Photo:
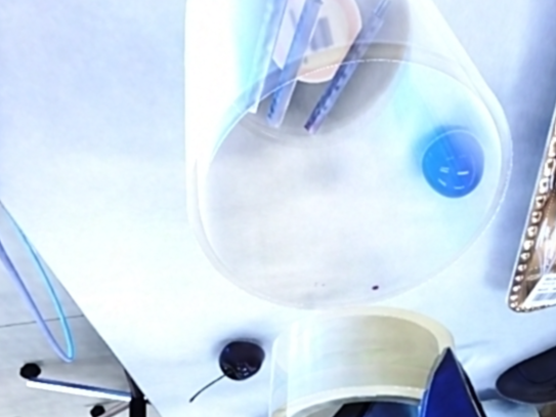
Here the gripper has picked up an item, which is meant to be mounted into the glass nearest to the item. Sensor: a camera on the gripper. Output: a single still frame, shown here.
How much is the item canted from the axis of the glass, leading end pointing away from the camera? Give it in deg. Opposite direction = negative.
-1
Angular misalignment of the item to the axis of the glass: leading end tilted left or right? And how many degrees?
11 degrees right
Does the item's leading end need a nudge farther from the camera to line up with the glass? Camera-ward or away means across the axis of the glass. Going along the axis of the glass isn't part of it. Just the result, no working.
no
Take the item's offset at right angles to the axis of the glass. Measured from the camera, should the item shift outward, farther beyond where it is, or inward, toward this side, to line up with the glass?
Inward
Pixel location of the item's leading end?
[364, 354]
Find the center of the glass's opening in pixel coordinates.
[360, 217]
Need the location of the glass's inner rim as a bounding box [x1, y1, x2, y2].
[202, 60, 502, 306]
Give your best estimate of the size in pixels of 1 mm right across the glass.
4.0
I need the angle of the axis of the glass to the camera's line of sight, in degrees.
45
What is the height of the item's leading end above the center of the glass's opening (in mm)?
34.3
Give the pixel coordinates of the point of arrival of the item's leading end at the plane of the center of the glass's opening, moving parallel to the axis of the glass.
[336, 244]
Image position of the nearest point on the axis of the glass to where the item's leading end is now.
[394, 329]
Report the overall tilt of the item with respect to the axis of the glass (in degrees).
11
